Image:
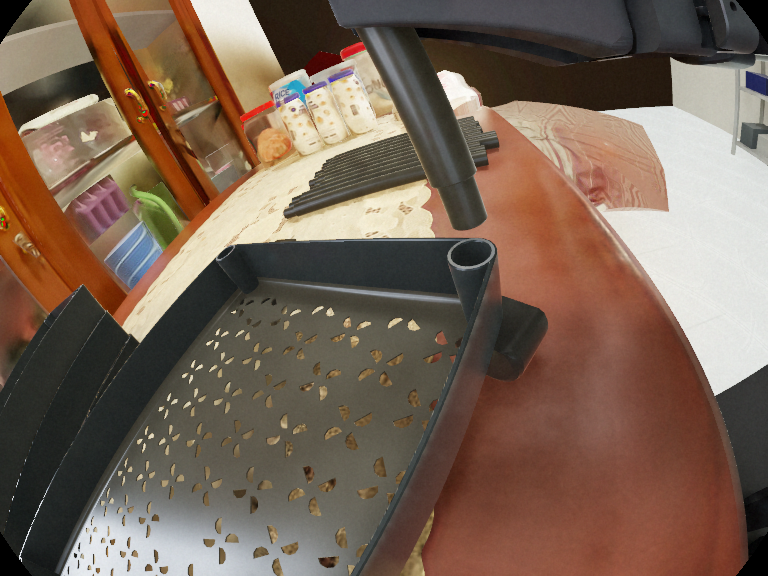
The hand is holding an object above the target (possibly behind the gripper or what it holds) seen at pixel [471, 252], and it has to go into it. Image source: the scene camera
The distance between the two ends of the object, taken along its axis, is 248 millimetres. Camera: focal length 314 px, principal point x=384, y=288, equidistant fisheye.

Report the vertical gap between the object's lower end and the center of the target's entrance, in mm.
7.0 mm
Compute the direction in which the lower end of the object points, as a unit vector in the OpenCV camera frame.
[0.42, 0.79, 0.45]
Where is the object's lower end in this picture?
x=470, y=222
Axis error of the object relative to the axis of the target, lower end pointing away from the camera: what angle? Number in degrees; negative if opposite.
-10
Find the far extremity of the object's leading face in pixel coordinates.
x=468, y=215
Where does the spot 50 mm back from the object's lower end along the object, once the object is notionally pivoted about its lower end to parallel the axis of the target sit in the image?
x=431, y=84
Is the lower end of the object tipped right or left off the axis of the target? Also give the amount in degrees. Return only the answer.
right, 6°
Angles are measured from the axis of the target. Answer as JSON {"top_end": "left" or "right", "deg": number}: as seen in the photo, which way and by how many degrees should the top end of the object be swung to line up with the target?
{"top_end": "right", "deg": 6}
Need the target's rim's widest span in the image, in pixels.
39 px
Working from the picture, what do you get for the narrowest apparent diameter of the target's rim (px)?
24 px
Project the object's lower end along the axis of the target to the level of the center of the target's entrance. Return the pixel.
x=473, y=237
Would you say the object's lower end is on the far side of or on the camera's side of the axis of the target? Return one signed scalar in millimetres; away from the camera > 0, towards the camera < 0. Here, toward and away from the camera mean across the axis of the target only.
8.6
